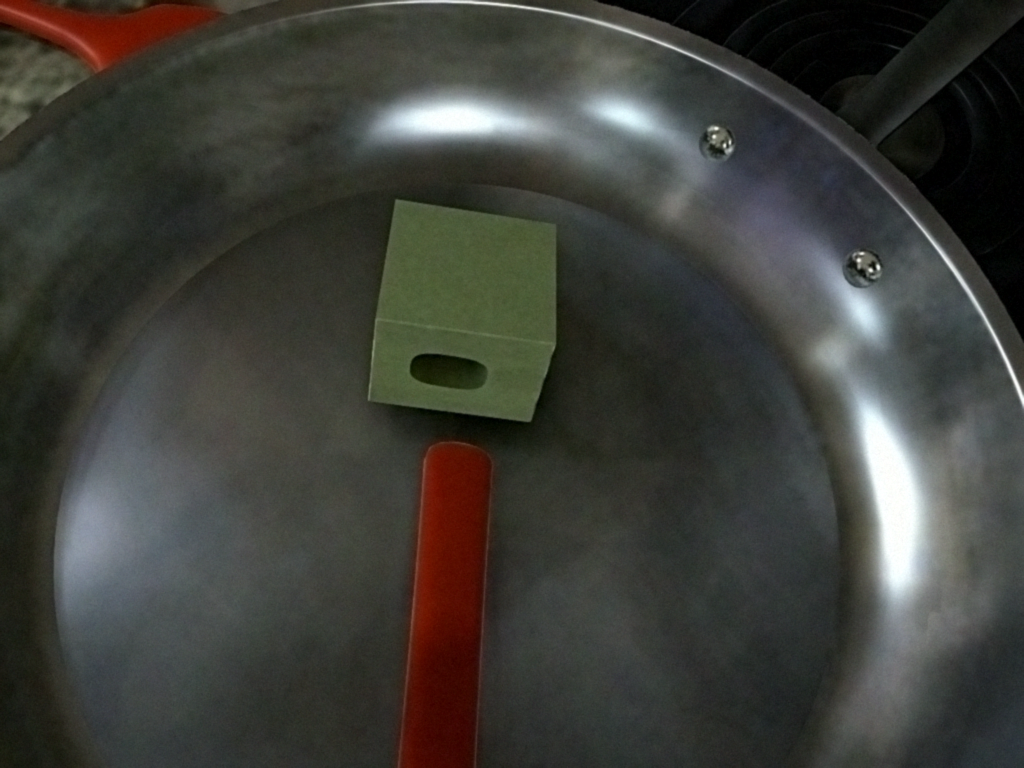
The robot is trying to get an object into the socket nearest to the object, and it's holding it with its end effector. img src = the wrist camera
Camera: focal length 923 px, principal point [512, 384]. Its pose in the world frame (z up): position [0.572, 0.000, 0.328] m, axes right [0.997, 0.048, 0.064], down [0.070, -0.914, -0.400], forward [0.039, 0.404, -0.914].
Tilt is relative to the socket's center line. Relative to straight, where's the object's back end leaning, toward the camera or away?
It's leaning toward the camera.

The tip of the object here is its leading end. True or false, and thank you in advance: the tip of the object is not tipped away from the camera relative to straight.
False

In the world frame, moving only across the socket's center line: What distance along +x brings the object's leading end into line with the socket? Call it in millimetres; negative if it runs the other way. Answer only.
-5

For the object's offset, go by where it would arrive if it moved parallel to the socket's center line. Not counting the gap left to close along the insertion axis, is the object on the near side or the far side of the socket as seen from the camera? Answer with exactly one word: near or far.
near

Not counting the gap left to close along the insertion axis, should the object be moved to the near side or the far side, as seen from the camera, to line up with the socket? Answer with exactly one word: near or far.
far

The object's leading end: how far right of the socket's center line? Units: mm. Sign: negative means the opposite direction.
4

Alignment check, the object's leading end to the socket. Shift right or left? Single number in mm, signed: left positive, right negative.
4

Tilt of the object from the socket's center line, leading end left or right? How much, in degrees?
0 degrees

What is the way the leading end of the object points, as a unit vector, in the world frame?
[-0.01, 0.90, -0.43]

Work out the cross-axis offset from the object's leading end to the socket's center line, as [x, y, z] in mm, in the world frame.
[-4.6, -1.4, -5.0]
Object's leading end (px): [459, 448]
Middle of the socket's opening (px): [448, 371]
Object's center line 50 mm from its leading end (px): [446, 622]
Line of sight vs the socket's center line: 50 degrees
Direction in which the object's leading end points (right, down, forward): [0.01, -0.66, 0.76]
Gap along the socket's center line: 28 mm
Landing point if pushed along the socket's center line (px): [466, 360]
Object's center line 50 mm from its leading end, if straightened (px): [443, 643]
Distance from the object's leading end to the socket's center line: 7 mm
